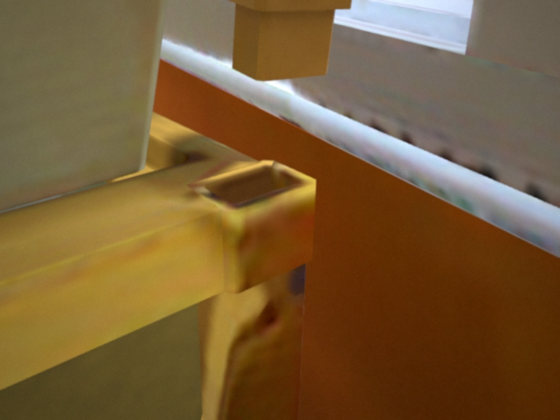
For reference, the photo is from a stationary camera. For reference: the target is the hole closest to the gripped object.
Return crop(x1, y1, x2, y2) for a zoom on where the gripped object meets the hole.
crop(110, 0, 420, 310)
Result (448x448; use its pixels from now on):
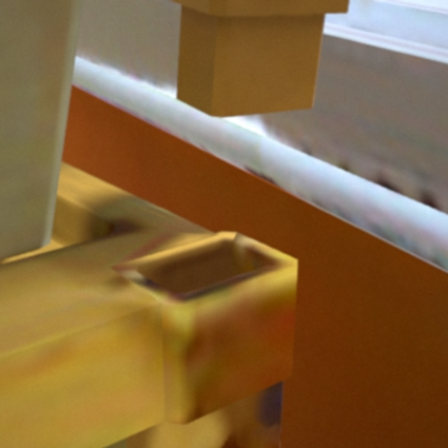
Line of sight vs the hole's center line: 66°

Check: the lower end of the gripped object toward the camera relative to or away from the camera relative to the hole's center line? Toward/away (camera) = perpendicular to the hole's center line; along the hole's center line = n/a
Away

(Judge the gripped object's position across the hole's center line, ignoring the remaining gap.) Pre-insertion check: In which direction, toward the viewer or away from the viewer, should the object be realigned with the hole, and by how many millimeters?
Toward the viewer, 7.1 mm
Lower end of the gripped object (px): [245, 102]
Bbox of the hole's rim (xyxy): [130, 239, 277, 296]
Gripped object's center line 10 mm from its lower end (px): [250, 53]
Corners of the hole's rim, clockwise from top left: [130, 268], [227, 239], [277, 262], [178, 296]

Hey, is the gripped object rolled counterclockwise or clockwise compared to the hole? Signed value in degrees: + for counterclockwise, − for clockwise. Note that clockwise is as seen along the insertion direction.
-5
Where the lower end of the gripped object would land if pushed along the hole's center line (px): [242, 253]

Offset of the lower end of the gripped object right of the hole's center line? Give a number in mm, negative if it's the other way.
+8.4

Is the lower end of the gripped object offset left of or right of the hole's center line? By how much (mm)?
8.4 mm right

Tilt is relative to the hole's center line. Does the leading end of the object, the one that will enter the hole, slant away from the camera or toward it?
away
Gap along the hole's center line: 33.9 mm
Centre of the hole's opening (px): [204, 265]

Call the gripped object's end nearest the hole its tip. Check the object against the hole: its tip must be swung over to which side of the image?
Right
